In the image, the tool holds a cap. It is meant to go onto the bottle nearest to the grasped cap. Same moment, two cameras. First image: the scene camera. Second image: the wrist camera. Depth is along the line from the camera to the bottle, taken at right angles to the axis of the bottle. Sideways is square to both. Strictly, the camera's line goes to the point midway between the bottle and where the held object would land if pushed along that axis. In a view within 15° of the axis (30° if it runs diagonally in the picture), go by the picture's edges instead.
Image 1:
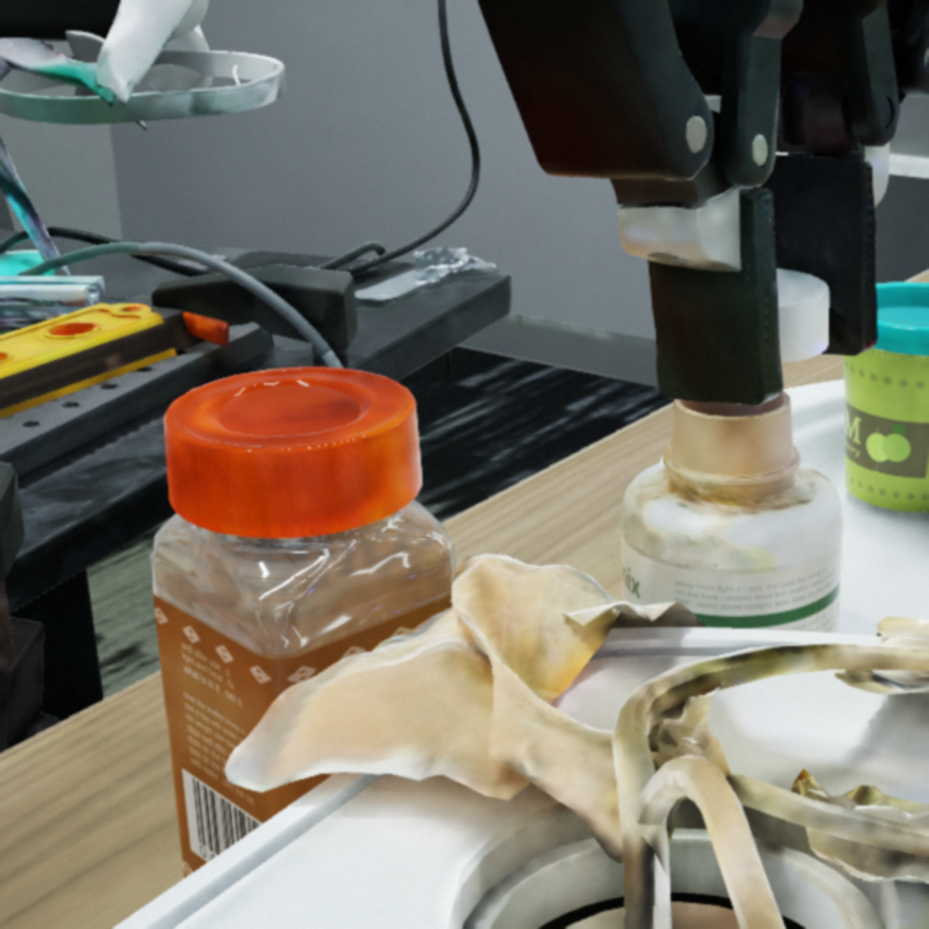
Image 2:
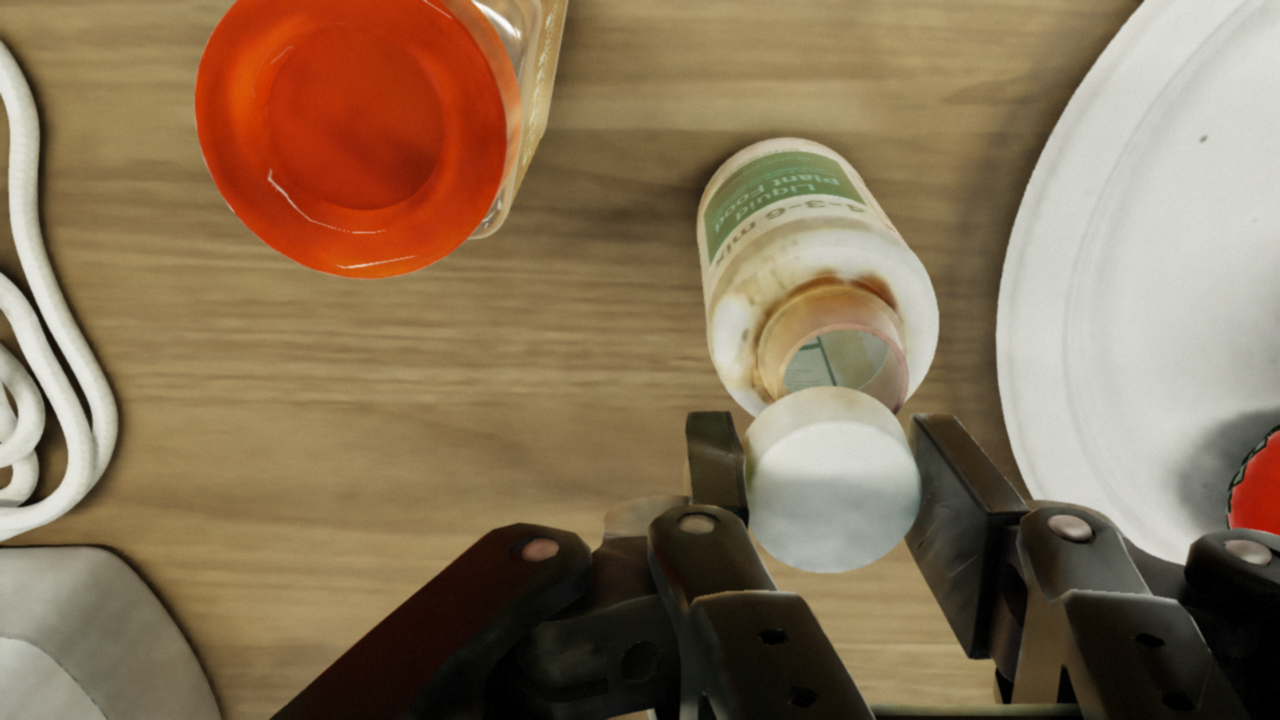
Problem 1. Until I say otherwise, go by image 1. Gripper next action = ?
Move the cap 4 mm left and 8 mm away from the camera. Then slide it straight on.
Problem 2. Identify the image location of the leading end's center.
(752, 344)
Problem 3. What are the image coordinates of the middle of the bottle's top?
(732, 398)
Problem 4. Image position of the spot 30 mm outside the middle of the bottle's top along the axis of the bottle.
(733, 244)
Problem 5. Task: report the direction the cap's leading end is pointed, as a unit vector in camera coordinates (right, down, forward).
[0.02, 0.94, 0.35]
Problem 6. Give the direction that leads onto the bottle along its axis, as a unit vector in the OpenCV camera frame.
[0.04, 0.93, 0.36]
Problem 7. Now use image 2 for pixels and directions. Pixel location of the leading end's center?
(821, 461)
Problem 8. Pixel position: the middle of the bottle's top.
(842, 384)
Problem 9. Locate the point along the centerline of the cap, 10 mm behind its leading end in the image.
(832, 496)
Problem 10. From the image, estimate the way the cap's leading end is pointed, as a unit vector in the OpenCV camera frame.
[-0.01, -0.42, 0.91]
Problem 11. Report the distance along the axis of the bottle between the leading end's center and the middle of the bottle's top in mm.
13 mm
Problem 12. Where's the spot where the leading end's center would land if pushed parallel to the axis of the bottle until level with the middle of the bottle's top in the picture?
(810, 423)
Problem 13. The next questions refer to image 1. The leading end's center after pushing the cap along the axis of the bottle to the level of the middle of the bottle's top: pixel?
(751, 412)
